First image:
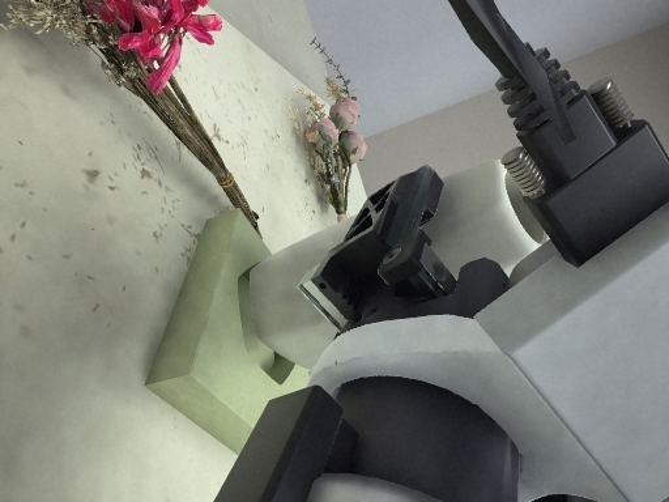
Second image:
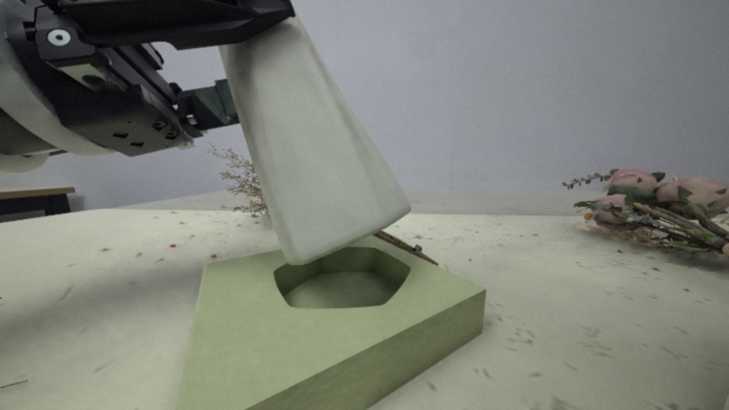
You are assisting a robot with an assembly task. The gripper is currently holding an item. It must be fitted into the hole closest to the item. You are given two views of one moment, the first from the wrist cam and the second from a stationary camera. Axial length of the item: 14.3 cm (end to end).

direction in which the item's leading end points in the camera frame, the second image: [0.40, 0.91, -0.03]
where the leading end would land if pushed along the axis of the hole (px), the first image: [272, 313]
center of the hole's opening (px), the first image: [271, 320]
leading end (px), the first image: [298, 306]
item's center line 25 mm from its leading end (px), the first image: [325, 294]
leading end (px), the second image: [350, 238]
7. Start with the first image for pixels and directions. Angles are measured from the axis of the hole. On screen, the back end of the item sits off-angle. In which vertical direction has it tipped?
Up
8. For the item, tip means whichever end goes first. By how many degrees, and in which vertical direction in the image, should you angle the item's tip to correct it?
5° up
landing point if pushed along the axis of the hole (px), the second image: [351, 267]
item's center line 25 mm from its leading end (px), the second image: [332, 197]
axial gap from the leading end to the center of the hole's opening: 17.4 mm
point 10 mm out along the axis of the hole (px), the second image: [342, 252]
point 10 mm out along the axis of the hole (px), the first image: [286, 316]
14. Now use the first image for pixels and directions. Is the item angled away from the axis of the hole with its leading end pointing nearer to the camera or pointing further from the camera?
further
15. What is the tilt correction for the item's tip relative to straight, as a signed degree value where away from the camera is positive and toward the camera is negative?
-26°
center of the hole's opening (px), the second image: [342, 269]
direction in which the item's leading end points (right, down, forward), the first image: [-0.67, 0.35, 0.65]
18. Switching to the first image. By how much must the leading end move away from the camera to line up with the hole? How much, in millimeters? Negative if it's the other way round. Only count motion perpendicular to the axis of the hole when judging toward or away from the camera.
-3.8
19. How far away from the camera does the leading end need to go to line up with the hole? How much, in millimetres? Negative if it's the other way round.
-3.8
